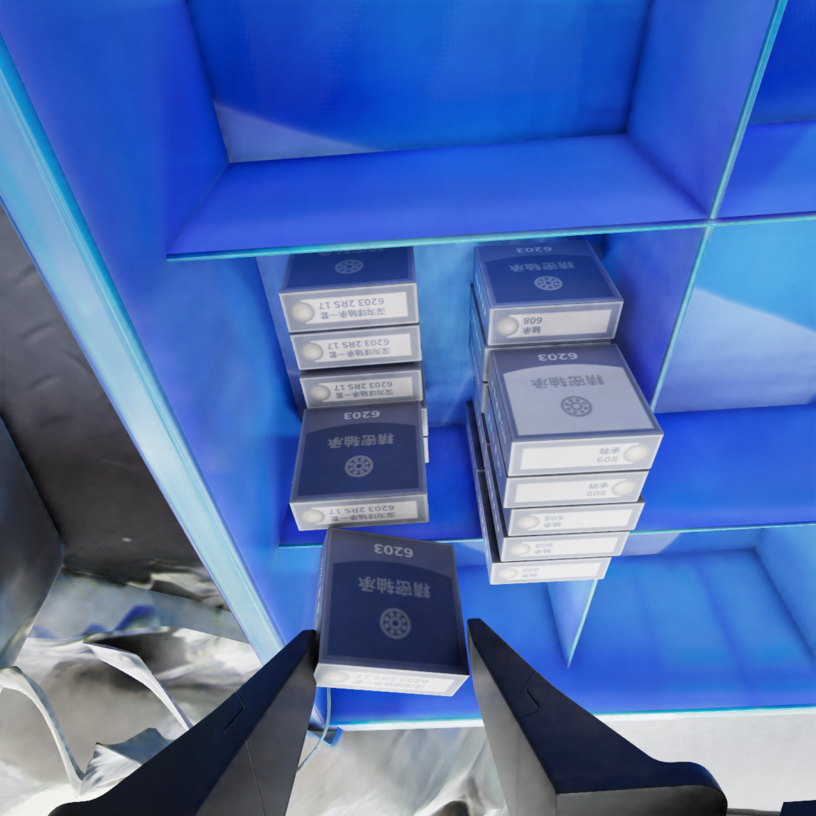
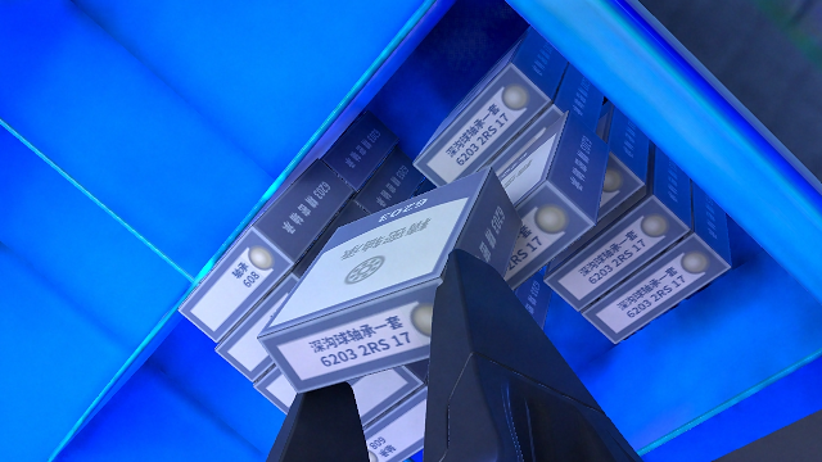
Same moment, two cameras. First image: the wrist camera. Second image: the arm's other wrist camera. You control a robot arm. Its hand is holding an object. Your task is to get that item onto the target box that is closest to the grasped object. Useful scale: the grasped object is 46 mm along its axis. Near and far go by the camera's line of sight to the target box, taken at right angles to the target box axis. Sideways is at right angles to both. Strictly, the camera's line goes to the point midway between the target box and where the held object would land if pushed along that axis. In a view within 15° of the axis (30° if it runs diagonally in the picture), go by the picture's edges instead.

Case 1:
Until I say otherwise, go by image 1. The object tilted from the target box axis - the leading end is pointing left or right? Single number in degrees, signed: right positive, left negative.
-0.6
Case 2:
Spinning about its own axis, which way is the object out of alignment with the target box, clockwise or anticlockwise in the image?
It's out clockwise.
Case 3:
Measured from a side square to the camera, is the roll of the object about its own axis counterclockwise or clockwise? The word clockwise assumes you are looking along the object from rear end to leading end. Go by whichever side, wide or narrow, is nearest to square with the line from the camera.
clockwise
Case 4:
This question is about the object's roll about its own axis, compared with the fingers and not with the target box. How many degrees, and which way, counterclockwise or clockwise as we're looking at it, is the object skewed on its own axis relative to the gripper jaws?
19.9 degrees clockwise
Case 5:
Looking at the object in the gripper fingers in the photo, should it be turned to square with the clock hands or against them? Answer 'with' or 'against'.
against
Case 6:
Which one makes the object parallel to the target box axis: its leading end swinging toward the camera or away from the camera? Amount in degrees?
0.8° toward
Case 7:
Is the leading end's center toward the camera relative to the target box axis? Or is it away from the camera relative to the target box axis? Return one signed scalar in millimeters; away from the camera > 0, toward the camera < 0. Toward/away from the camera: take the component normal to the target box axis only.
-2.0
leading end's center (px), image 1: (386, 548)
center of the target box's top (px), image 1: (374, 454)
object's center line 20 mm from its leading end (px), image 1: (387, 600)
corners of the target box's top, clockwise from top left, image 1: (317, 444), (428, 437), (429, 463), (324, 470)
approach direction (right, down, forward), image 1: [-0.03, -0.68, 0.74]
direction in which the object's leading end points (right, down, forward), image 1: [-0.04, -0.66, 0.75]
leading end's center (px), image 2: (426, 225)
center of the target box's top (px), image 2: (477, 134)
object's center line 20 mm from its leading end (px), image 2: (401, 269)
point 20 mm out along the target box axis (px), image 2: (461, 162)
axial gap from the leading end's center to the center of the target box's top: 47.0 mm
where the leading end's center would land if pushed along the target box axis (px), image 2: (470, 149)
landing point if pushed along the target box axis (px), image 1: (386, 451)
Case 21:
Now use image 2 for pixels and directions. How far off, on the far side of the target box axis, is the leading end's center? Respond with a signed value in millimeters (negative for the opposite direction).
5.3
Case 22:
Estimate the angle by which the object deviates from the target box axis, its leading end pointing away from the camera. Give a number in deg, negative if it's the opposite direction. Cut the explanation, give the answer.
-0.9
